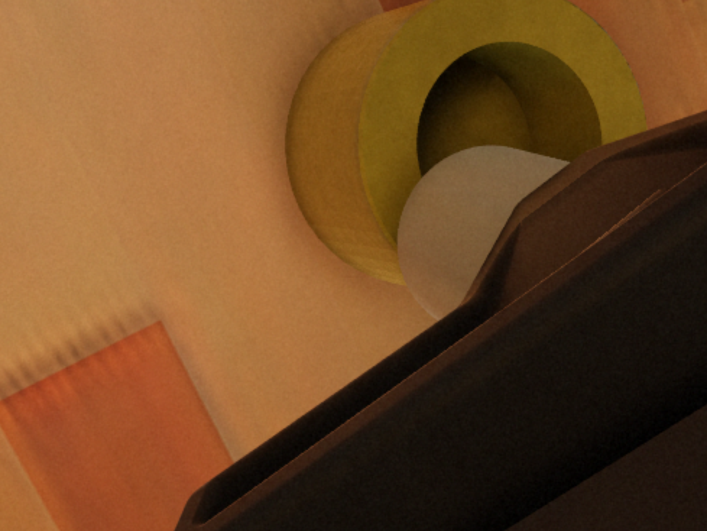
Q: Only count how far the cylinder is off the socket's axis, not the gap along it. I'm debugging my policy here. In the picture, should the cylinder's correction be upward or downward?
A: Upward

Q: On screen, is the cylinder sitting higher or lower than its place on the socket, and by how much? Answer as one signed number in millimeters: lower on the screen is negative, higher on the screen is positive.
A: -15 mm

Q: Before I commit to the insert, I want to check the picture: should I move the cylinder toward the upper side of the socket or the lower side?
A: Move it toward the upper side in the picture.

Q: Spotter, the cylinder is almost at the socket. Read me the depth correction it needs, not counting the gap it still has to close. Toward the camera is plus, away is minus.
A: -5 mm

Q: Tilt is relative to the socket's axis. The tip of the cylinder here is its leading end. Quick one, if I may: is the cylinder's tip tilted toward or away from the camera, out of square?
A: Away

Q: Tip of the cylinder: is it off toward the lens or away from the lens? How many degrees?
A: Away from the lens, 6°

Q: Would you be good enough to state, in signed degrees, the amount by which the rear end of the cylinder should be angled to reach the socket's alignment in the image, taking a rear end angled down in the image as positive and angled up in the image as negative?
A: -6°

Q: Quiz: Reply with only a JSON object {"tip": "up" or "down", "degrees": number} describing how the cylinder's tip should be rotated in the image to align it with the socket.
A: {"tip": "down", "degrees": 6}

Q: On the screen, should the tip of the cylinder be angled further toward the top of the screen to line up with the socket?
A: No
